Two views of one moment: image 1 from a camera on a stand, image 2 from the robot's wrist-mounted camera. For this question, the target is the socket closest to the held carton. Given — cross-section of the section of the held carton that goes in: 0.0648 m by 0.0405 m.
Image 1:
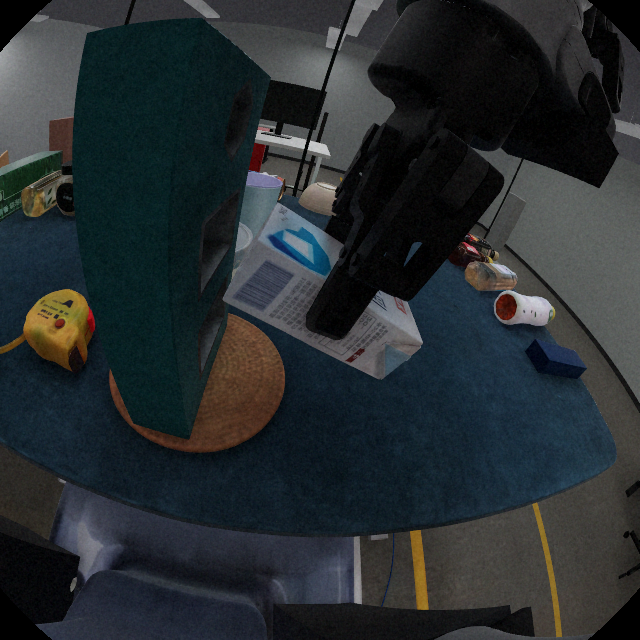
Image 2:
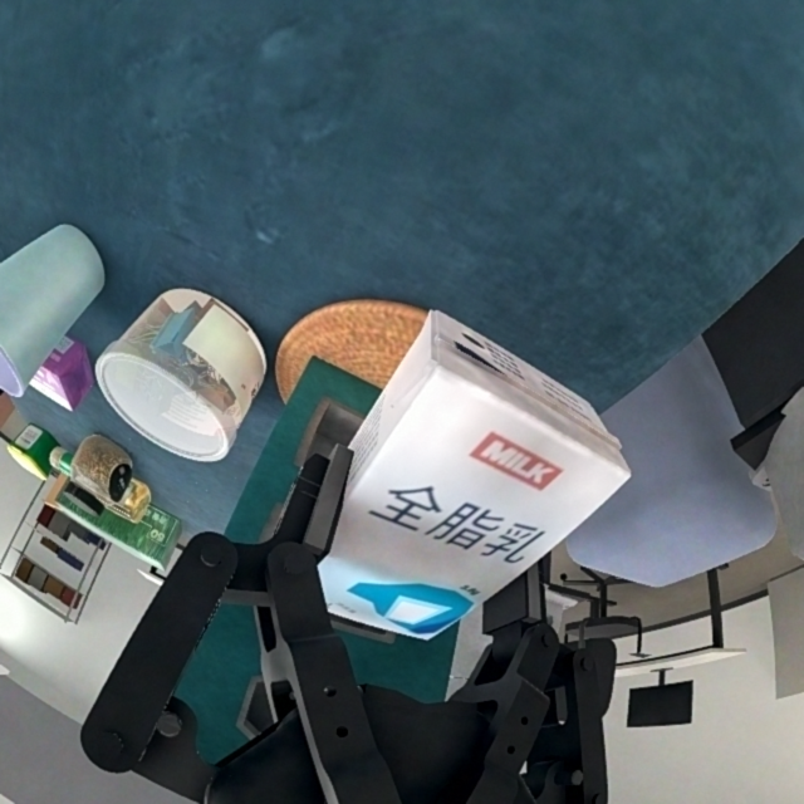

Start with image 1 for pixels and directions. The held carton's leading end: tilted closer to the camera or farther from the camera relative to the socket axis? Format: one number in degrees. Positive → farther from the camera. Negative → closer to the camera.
-8

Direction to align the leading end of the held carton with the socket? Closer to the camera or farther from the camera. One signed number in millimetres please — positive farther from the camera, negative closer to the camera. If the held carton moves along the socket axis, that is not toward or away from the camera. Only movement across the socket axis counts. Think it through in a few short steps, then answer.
Image 1: leading end at [251, 244], socket at [220, 236]
Image 2: leading end at [364, 581], socket at [333, 575]
Let g be the gap along the axis, d the offset away from image 1's camera, and s the offset downward in image 1
s ≈ 1.0 mm
In image 1 it looks 18.2 mm out along the axis: 0.97 g + 0.23 d = 18.2
In image 2 it looks 8.1 mm across the axis (down is positive): -0.95 d - 0.31 s = 8.1
Solving: g = 20.9 mm, d = -8.9 mm
Final answer: 8.9

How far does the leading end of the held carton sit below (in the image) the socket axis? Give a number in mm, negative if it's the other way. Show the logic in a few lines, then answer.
Leading end at [251, 244], socket at [220, 236]
Gap along the axis ≈ 20.7 mm
Pushed straight in, it lands at [216, 237]
Its miss has a component of 1.8 px down in the image
Scale that way ≈ 1.71 px/mm
Offset = 1.8 / 1.71 = 1.1 mm
Final answer: 1.1
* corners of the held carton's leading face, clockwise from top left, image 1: [277, 201], [258, 237], [221, 300], [247, 249]
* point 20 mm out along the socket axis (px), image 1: [252, 243]
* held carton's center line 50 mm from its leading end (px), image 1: [324, 287]
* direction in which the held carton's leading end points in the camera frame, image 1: [-0.82, -0.45, -0.35]
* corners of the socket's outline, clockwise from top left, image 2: [282, 510], [404, 559], [386, 637], [251, 590]
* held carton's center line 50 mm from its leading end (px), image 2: [427, 514]
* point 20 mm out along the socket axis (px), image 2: [346, 568]
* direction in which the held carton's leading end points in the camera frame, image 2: [-0.49, 0.74, 0.47]
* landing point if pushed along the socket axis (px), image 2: [348, 587]
